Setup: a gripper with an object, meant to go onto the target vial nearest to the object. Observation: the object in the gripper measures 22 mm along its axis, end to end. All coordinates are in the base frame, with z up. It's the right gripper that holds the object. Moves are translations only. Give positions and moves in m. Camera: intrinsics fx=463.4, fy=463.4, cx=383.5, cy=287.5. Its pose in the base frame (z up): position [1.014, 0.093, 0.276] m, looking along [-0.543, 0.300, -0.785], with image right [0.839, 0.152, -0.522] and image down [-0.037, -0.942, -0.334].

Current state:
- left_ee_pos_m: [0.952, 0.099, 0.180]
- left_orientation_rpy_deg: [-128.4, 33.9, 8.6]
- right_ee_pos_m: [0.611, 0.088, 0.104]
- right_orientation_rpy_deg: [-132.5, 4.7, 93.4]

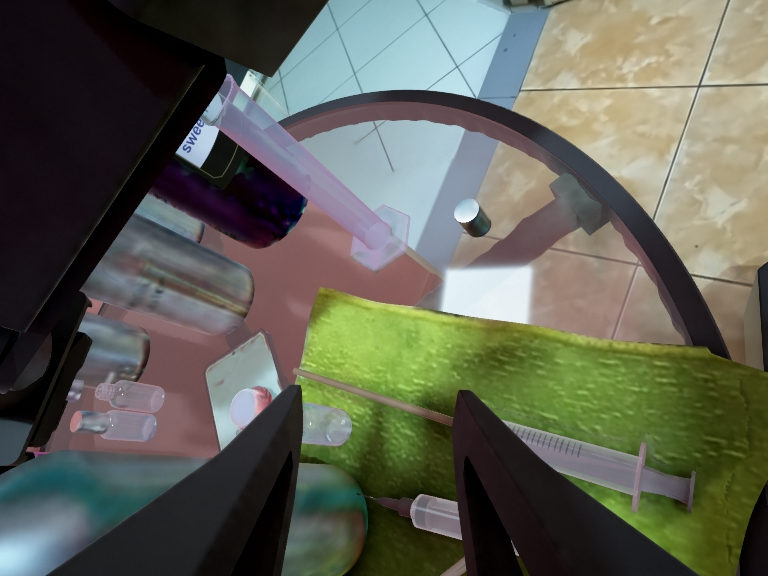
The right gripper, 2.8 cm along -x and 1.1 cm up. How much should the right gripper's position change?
[-0.028, 0.000, 0.011]
